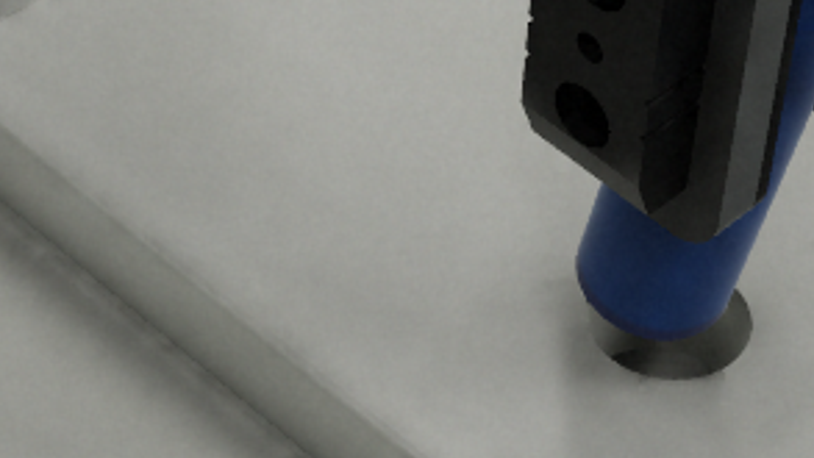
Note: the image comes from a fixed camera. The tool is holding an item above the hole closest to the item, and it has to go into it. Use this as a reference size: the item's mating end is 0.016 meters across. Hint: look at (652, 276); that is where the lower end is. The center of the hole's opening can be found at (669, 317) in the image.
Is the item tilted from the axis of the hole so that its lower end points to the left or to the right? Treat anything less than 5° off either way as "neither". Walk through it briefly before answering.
Lower end at (652, 276)
10 mm back along its center line: (675, 218)
If it were straight, that would be at (661, 205)
The difference has a component of 15.6 px to the right
At about 10.27 px/mm, that's 15.6 / 10.27 = 1.5 mm
Its tail end leans asin(1.5 / 10) = 9° that way, so its lower end points to the left
Answer: left
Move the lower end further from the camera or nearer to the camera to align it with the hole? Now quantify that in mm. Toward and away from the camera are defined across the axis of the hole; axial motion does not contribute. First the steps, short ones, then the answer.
Lower end at (652, 276), hole at (669, 317)
Gap along the axis ≈ 7.8 mm
Pushed straight in, it lands at (646, 329)
Its miss has a component of 14.8 px nearer to the camera
Scale that way ≈ 7.1 px/mm
Offset = 14.8 / 7.1 = 2.1 mm
Answer: 2.1 mm further
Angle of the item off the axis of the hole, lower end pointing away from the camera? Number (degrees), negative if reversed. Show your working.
Lower end at (652, 276)
10 mm back along its center line: (675, 218)
If it were straight, that would be at (661, 205)
The difference has a component of 10.3 px nearer to the camera
At about 7.16 px/mm, that's 10.3 / 7.16 = 1.4 mm
Its tail end leans asin(1.4 / 10) = 8° that way, so its lower end points further from the camera
Answer: 8
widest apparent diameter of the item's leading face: 159 px
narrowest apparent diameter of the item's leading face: 127 px
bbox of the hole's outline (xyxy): [587, 258, 750, 378]
